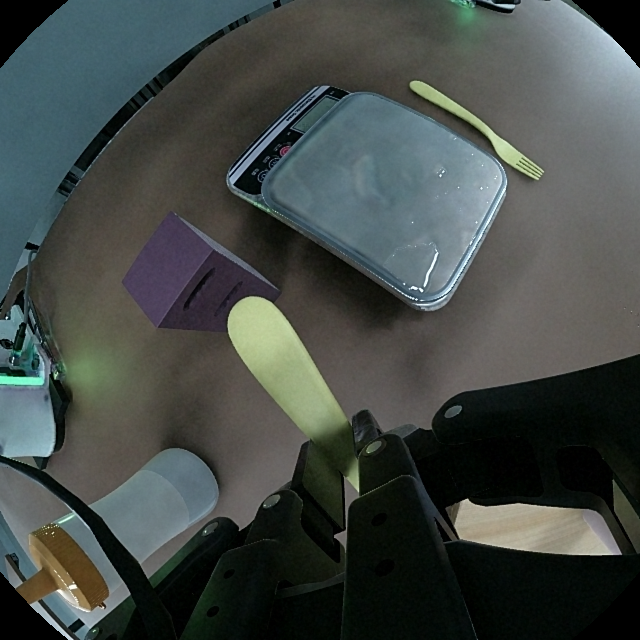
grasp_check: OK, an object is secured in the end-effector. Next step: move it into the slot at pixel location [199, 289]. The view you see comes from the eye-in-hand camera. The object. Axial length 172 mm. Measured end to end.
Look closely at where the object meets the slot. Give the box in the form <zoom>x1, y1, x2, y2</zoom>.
<zoom>90, 160, 410, 480</zoom>
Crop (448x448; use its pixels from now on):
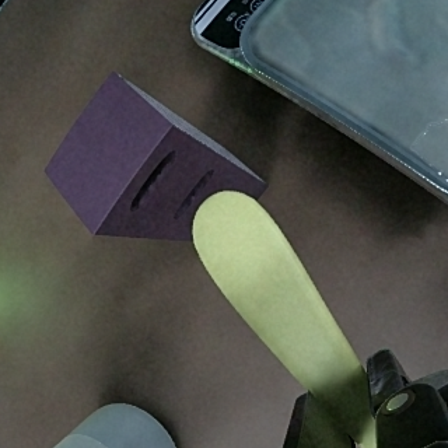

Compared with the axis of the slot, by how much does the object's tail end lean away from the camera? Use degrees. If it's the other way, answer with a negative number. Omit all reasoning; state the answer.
+8

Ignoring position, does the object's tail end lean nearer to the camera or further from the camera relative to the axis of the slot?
further

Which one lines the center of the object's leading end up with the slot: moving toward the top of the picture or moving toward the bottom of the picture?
down

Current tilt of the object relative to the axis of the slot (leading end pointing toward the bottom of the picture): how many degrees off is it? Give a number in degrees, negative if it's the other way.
-14

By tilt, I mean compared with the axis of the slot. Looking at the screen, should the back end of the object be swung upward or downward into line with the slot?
upward

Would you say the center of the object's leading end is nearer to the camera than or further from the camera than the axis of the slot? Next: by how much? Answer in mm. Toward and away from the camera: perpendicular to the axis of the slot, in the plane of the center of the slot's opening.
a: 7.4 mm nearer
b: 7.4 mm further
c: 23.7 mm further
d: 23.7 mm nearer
a
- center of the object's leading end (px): (208, 198)
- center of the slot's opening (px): (153, 181)
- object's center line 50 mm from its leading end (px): (312, 350)
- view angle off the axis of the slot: 60°
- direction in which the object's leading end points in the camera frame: [-0.57, -0.82, 0.05]
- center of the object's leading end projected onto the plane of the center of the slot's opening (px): (161, 154)
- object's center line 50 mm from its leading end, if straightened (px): (348, 322)
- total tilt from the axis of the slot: 16°
